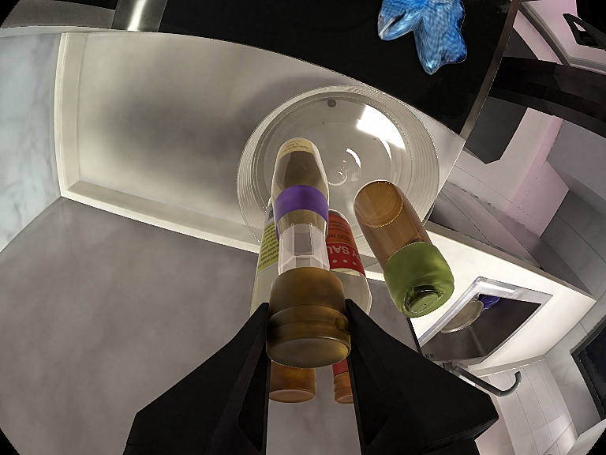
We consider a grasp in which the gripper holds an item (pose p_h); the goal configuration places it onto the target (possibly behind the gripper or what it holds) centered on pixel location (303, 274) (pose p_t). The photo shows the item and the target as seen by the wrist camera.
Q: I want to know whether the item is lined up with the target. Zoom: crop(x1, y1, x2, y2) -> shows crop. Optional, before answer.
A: crop(210, 200, 400, 390)
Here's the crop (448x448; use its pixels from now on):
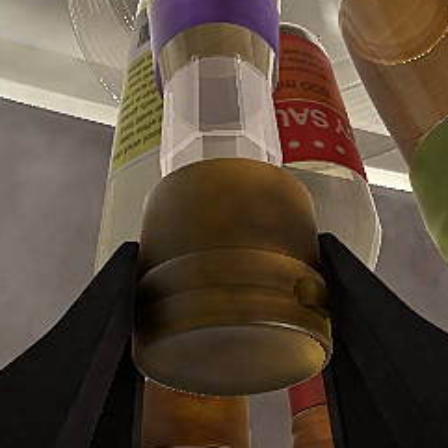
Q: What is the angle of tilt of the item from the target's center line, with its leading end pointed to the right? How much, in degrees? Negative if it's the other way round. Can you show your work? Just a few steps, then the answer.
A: Leading end at (228,213)
30 mm back along its center line: (231,349)
If it were straight, that would be at (235,344)
The difference has a component of 3.7 px to the left
At about 6.01 px/mm, that's 3.7 / 6.01 = 0.6 mm
Its rear end leans asin(0.6 / 30) = 1° that way, so its leading end points to the right
Answer: 1
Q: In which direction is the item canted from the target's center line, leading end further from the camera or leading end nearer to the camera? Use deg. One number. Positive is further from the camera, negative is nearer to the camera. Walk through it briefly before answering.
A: Leading end at (228,213)
30 mm back along its center line: (231,349)
If it were straight, that would be at (235,344)
The difference has a component of 5.2 px further from the camera
At about 2.78 px/mm, that's 5.2 / 2.78 = 1.9 mm
Its rear end leans asin(1.9 / 30) = 4° that way, so its leading end points nearer to the camera
Answer: -4
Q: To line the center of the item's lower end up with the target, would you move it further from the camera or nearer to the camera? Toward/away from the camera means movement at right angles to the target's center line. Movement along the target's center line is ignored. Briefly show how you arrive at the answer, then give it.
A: Leading end at (228,213), target at (221,176)
Gap along the axis ≈ 14.9 mm
Pushed straight on, it lands at (225,162)
Its miss has a component of 13.8 px nearer to the camera
Scale that way ≈ 3.25 px/mm
Offset = 13.8 / 3.25 = 4.2 mm
Answer: further
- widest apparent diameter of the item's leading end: 170 px
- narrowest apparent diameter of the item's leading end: 105 px
